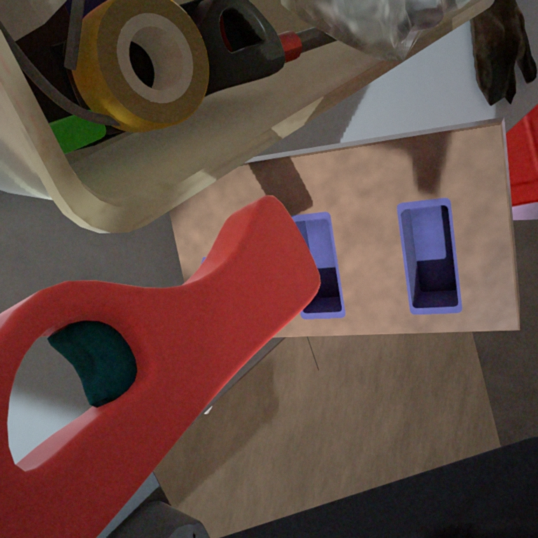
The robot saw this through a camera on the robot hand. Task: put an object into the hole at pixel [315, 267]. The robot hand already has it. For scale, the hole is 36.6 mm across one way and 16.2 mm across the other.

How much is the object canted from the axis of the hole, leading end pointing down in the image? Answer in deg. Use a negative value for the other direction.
-0.4
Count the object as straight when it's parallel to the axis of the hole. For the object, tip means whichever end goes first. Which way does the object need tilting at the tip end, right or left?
Right
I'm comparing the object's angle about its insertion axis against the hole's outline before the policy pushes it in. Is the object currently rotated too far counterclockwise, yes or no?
Yes.
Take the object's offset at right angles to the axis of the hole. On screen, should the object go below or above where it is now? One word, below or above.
below
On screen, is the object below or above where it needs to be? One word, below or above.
above
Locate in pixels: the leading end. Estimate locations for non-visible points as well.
(285, 244)
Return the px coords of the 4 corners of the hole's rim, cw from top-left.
(287, 222), (328, 218), (342, 311), (302, 313)
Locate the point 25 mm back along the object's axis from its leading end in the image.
(258, 265)
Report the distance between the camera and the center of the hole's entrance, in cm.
22.8 cm
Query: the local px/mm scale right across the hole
2.5
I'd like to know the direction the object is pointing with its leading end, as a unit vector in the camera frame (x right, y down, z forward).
[0.34, -0.28, 0.90]
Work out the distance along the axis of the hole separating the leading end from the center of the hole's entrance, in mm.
26 mm
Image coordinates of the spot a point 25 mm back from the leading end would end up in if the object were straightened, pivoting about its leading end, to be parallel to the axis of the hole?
(256, 264)
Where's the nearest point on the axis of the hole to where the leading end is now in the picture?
(292, 287)
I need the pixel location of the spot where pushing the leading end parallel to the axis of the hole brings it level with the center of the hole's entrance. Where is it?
(308, 228)
